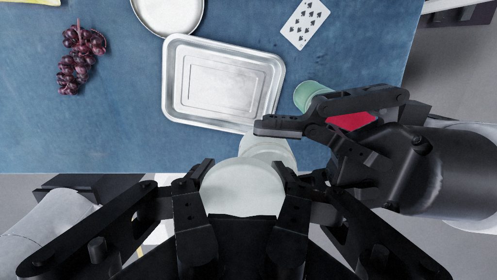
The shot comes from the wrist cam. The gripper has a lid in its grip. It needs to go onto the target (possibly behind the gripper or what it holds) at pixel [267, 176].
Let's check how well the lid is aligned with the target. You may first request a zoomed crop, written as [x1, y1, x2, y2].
[150, 90, 330, 270]
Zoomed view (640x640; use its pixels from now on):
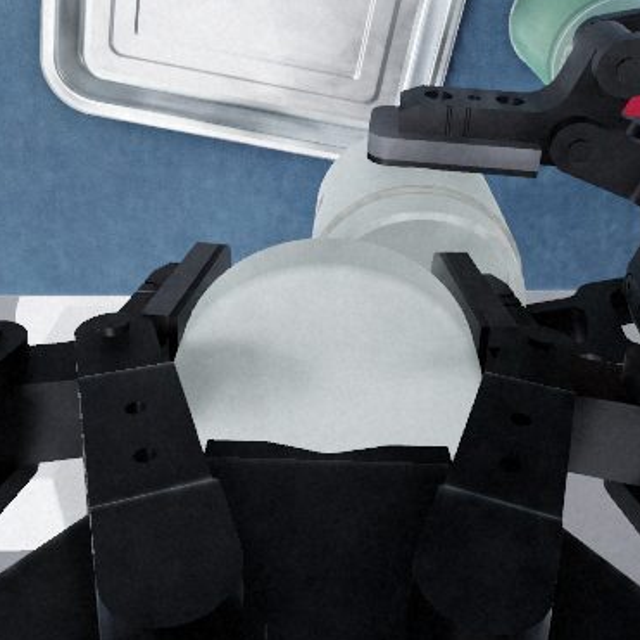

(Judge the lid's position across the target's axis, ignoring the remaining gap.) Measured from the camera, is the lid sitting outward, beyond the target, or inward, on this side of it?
Inward

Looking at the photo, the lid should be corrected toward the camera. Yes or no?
No

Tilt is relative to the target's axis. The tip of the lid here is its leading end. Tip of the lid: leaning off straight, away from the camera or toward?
Away
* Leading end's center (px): (328, 366)
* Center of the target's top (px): (417, 308)
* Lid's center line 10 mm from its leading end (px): (326, 404)
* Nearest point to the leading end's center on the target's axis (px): (427, 371)
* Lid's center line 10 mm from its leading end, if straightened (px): (326, 405)
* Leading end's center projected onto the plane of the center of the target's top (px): (331, 304)
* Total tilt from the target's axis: 2°
